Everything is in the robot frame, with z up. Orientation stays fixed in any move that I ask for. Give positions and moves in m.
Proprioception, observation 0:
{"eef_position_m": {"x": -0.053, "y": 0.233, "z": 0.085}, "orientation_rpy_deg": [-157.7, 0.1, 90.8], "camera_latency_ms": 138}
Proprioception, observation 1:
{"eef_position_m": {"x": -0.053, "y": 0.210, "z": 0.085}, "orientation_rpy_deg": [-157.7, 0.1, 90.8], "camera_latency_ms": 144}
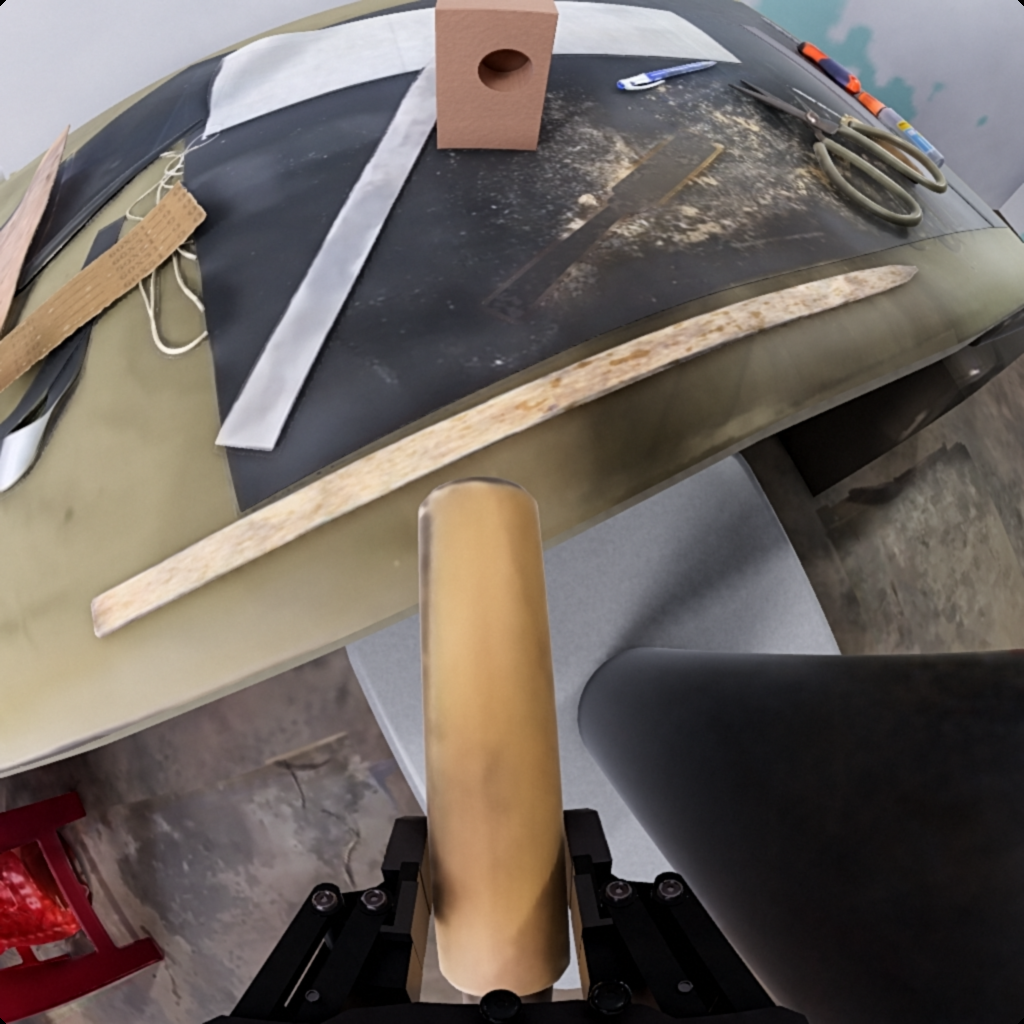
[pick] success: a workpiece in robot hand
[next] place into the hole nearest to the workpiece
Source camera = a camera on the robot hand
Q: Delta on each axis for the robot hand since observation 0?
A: {"x": 0.000, "y": -0.023, "z": 0.000}
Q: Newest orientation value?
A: [-157.7, 0.1, 90.8]
